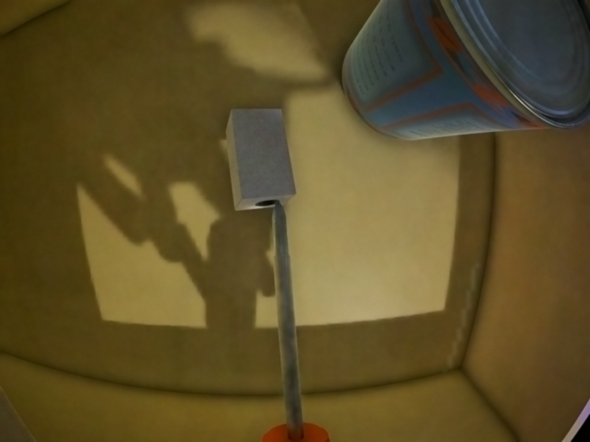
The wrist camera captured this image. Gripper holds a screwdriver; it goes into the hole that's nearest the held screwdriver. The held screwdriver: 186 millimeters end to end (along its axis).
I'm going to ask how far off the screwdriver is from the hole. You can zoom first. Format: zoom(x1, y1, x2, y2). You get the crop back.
zoom(220, 160, 330, 270)
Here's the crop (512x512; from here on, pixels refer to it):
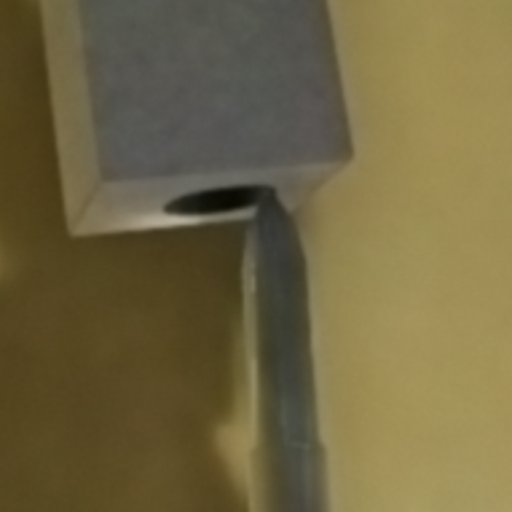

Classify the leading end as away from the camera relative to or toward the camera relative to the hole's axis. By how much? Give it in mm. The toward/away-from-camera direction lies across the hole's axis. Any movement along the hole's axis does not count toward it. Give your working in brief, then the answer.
Leading end at (269, 196), hole at (220, 201)
Gap along the axis ≈ 0.2 mm
Pushed straight in, it lands at (269, 194)
Its miss has a component of 1.2 px away from the camera
Scale that way ≈ 2.51 px/mm
Offset = 1.2 / 2.51 = 0.5 mm
Answer: 0.5 mm away

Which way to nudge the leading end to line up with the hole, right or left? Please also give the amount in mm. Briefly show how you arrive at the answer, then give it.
Leading end at (269, 196), hole at (220, 201)
Gap along the axis ≈ 0.2 mm
Pushed straight in, it lands at (269, 194)
Its miss has a component of 49.5 px right
Scale that way ≈ 11.67 px/mm
Offset = 49.5 / 11.67 = 4.2 mm
Answer: 4.2 mm left

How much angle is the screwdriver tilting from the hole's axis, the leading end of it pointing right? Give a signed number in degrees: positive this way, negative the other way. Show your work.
Leading end at (269, 196)
20 mm back along its center line: (285, 429)
If it were straight, that would be at (307, 427)
The difference has a component of 22.6 px left
At about 11.95 px/mm, that's 22.6 / 11.95 = 1.9 mm
Its tail end leans asin(1.9 / 20) = 5° that way, so its leading end points right
Answer: 5
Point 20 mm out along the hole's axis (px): (257, 433)
